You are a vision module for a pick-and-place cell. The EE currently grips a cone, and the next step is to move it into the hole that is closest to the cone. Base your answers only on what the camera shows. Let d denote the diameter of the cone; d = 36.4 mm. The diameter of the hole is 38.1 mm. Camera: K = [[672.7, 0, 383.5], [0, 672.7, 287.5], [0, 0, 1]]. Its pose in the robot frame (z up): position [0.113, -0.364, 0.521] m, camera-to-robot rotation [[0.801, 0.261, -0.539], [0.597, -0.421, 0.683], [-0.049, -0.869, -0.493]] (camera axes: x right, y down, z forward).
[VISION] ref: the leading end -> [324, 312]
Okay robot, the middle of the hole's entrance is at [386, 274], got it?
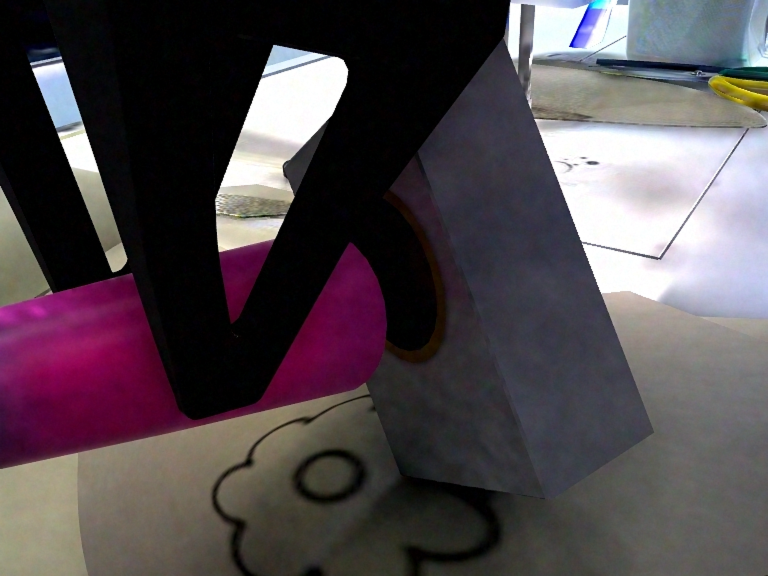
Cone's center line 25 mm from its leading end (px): [231, 334]
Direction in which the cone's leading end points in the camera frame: [0.66, -0.14, 0.74]
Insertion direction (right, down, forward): [0.82, -0.31, 0.47]
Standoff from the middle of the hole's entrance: 18.0 mm
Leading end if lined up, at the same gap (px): [319, 298]
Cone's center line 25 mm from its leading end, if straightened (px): [218, 352]
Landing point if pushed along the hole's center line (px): [390, 286]

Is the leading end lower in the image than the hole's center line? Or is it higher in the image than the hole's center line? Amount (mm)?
3.1 mm lower

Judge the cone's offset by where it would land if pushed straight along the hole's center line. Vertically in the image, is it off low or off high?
Low

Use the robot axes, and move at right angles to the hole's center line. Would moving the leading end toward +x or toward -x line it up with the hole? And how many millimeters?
1.7 mm -x

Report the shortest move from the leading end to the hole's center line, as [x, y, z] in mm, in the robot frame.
[-1.7, 0.6, 2.6]

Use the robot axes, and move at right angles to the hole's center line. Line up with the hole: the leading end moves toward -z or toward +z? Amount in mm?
2.6 mm +z

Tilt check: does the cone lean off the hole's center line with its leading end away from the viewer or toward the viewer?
Away

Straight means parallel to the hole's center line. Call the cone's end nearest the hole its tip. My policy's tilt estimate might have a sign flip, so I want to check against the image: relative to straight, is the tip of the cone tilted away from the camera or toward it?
The tip is tilted away from the camera.

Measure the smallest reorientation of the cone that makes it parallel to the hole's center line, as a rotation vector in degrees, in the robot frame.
[15, -5, -13]

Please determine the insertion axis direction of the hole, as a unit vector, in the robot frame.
[0.32, 0.95, 0.00]

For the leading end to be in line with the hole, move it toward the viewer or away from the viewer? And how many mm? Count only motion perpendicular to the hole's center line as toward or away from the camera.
0.0 mm

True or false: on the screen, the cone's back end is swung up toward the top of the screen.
True
